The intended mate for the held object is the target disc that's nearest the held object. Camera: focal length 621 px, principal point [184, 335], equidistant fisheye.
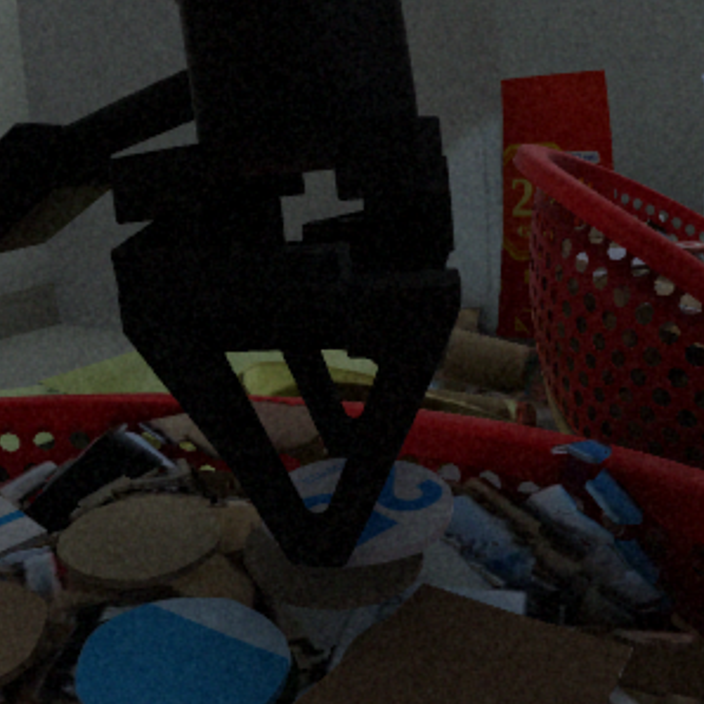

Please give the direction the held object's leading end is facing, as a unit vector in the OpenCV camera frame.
[0.11, 0.97, 0.22]

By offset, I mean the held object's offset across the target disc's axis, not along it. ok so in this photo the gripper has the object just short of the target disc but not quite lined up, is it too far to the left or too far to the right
too far to the right

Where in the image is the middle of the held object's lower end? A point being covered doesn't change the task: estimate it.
[355, 510]

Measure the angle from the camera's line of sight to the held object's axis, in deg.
60

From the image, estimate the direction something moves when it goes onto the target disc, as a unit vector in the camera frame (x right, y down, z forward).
[0.13, 0.97, 0.21]

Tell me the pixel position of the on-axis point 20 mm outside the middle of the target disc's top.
[332, 487]

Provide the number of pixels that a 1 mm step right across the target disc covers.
3.3

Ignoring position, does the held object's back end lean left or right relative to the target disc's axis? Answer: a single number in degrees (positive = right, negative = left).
+1

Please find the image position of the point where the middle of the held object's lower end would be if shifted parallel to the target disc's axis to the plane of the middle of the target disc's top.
[356, 546]

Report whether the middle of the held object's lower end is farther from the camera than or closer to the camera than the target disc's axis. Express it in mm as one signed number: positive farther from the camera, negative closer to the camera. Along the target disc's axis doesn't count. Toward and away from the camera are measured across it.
-1.5

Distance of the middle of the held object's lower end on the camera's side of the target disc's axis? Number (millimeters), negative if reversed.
+1.5
